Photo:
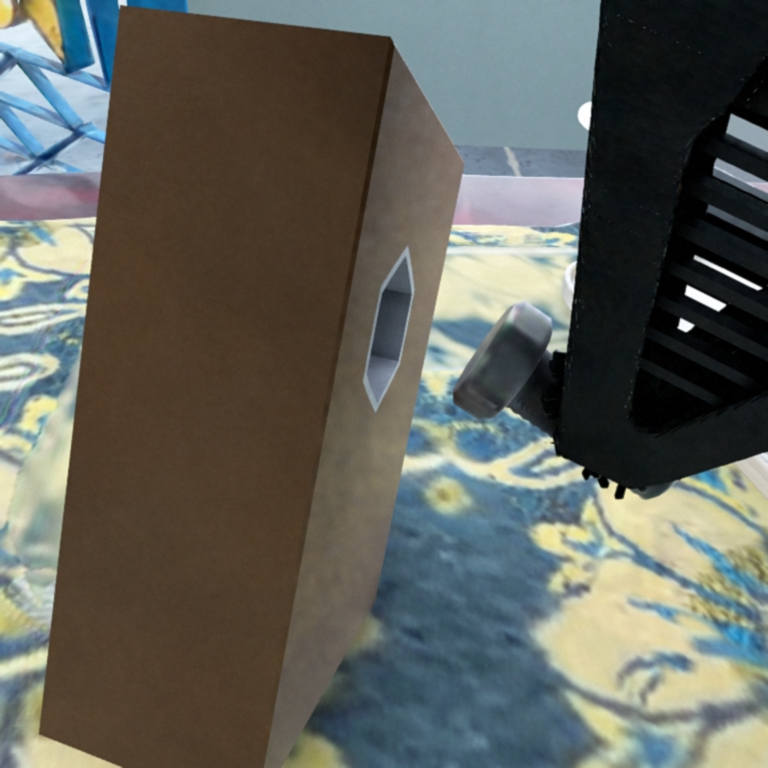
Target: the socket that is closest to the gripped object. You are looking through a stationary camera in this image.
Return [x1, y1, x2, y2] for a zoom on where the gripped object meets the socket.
[350, 200, 620, 470]
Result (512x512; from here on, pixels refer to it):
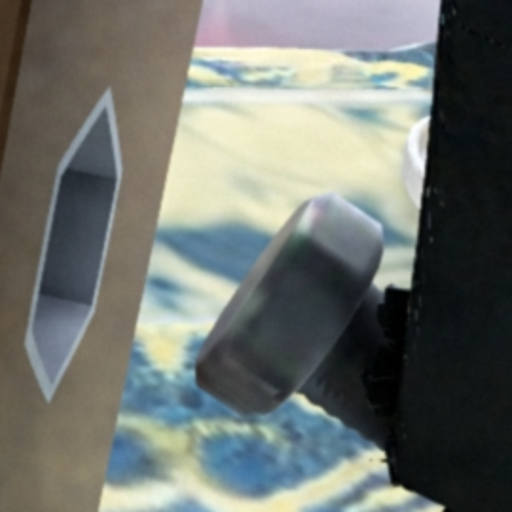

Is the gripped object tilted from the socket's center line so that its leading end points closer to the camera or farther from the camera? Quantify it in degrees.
9° closer

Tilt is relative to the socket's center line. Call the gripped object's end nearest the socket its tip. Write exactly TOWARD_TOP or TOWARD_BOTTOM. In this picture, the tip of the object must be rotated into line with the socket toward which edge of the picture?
TOWARD_BOTTOM

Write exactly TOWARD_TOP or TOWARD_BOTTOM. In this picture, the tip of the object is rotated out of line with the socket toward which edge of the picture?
TOWARD_TOP

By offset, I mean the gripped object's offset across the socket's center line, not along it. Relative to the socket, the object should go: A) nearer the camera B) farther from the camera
B

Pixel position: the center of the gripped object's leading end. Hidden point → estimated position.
(249, 281)

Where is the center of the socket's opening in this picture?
(78, 248)

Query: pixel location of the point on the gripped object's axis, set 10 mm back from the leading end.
(340, 342)

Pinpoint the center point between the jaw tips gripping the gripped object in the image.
(468, 463)

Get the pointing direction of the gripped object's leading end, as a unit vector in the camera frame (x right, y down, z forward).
[-0.83, -0.56, 0.02]

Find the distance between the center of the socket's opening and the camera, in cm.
11.9 cm

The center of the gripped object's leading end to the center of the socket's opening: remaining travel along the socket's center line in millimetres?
17 mm

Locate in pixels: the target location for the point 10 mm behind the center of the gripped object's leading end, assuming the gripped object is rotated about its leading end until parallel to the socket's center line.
(358, 305)

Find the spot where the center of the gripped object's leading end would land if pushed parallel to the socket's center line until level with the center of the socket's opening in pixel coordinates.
(75, 244)
